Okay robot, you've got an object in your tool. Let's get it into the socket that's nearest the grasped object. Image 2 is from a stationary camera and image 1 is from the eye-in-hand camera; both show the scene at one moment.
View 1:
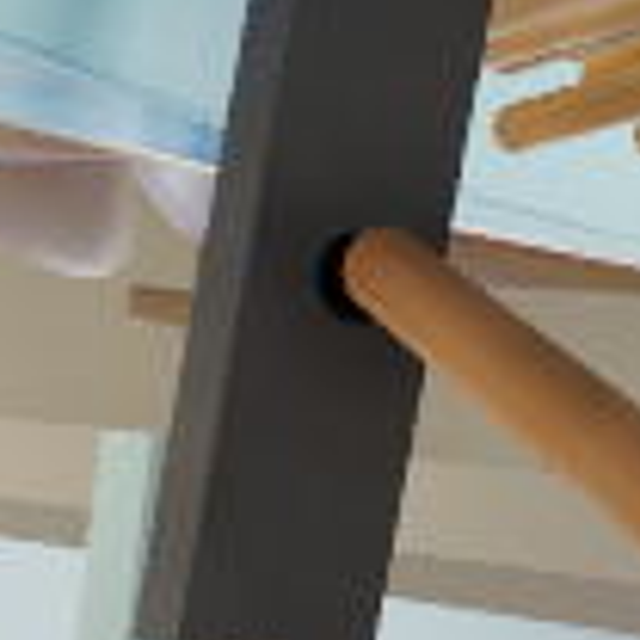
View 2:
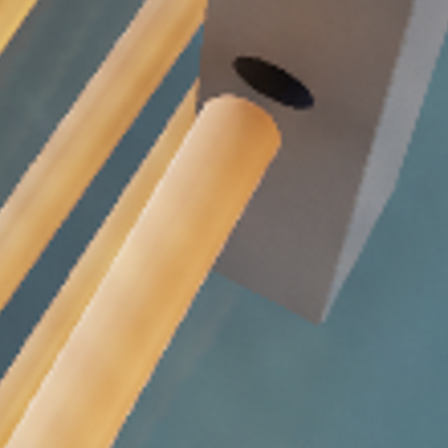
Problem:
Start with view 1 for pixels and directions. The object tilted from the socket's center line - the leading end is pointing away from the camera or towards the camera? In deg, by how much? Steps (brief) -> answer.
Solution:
Leading end at [384, 268]
50 mm back along its center line: [542, 396]
If it were straight, that would be at [596, 231]
The difference has a component of 73.7 px towards the camera
At about 13.92 px/mm, that's 73.7 / 13.92 = 5.3 mm
Its rear end leans asin(5.3 / 50) = 6° that way, so its leading end points away from the camera
Answer: Away, 6°
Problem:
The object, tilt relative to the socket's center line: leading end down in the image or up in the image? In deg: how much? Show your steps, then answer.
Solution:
Leading end at [384, 268]
50 mm back along its center line: [542, 396]
If it were straight, that would be at [596, 231]
The difference has a component of 152.6 px down in the image
At about 14.94 px/mm, that's 152.6 / 14.94 = 10.2 mm
Its rear end leans asin(10.2 / 50) = 12° that way, so its leading end points up in the image
Answer: Up, 12°
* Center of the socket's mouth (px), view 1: [361, 277]
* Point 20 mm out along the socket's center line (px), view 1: [433, 265]
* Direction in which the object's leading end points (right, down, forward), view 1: [-0.31, -0.30, 0.90]
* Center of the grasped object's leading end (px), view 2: [244, 121]
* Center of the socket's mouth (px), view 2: [273, 83]
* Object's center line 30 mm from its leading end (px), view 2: [84, 400]
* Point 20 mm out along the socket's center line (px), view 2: [162, 280]
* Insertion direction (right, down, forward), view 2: [0.48, -0.80, 0.37]
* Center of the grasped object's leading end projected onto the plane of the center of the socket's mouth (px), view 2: [266, 82]
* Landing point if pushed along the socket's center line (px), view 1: [370, 270]
